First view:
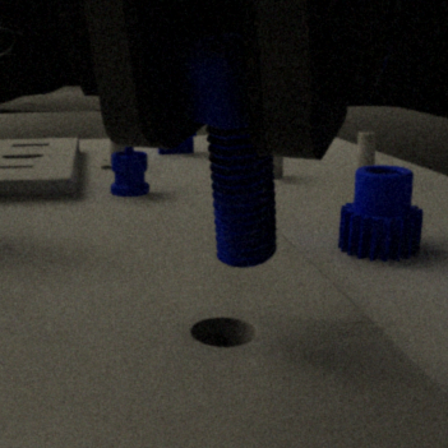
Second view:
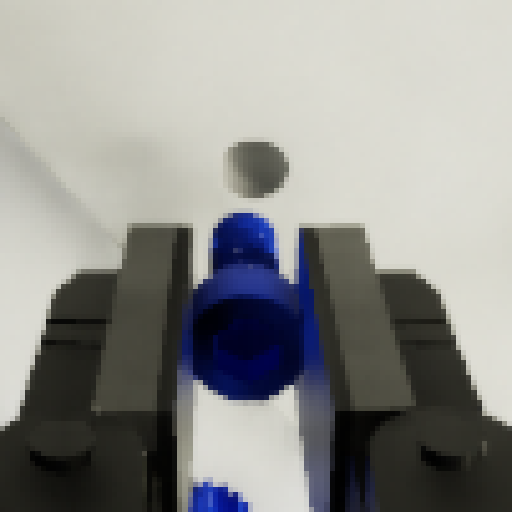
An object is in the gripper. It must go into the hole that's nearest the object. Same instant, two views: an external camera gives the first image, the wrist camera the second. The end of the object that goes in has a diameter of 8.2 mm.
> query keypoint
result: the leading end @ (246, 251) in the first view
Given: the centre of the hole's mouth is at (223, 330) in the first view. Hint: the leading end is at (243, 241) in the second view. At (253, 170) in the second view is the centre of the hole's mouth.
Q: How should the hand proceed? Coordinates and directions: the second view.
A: Swing the object's back end 15° away from the camera, pivoting on its leading end. Shift the object 1.6 mm right and 3.1 mm toward the camera. Then guide it straight in.
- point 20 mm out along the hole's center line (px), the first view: (229, 189)
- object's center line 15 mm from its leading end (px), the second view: (244, 294)
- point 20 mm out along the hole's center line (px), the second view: (258, 267)
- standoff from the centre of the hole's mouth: 10.8 mm
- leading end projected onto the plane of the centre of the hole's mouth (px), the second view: (241, 190)
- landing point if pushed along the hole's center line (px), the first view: (242, 323)
